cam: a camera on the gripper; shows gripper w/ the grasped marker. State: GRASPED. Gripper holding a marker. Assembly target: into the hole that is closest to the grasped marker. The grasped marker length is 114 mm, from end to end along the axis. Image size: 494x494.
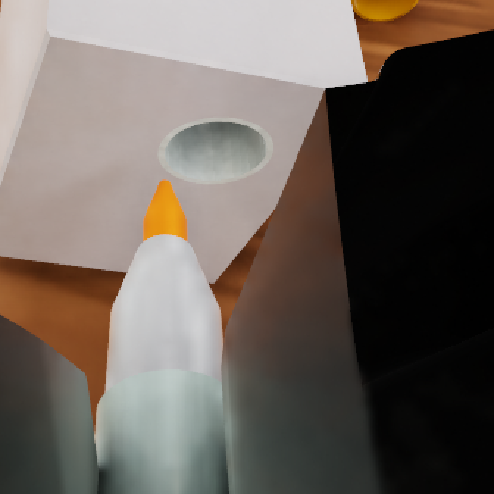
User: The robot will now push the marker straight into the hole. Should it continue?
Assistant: No. Tilt the marker's tail end 10° to the far side, pivoting on its leading end. Move the marker 5.7 mm right and 8.2 mm to the far side. Then guide it straight in.
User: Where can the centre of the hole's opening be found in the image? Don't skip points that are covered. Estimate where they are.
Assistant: (215, 152)
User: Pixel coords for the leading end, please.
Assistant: (164, 180)
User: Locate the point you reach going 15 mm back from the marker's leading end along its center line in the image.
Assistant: (164, 302)
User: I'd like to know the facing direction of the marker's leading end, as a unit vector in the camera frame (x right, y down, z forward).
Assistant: [0.02, -0.70, 0.72]
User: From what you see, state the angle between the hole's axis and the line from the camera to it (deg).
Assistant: 56
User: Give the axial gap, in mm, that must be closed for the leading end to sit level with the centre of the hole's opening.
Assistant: 8.8 mm
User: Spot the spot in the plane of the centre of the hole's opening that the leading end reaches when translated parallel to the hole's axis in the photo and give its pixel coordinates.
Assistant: (162, 112)
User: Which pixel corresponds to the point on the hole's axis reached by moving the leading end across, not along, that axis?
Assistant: (220, 218)
